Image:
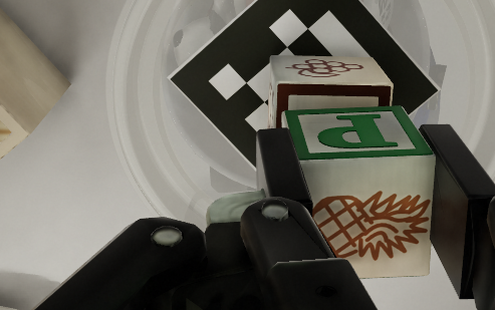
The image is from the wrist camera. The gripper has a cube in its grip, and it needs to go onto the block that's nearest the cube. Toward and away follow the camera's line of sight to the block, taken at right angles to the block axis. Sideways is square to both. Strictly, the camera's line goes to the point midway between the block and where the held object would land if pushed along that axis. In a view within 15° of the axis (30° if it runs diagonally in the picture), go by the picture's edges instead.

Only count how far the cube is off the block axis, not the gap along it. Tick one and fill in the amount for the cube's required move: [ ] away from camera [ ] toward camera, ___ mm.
Toward camera, 5 mm

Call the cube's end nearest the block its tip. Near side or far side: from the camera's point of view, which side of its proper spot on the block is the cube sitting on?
Far side

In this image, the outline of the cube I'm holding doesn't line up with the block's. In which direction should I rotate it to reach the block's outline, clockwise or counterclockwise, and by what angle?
Clockwise, 3°.

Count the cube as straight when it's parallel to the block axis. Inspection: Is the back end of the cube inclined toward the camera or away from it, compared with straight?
The back end is inclined 4° away from the camera.

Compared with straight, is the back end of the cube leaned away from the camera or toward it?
Away from the camera
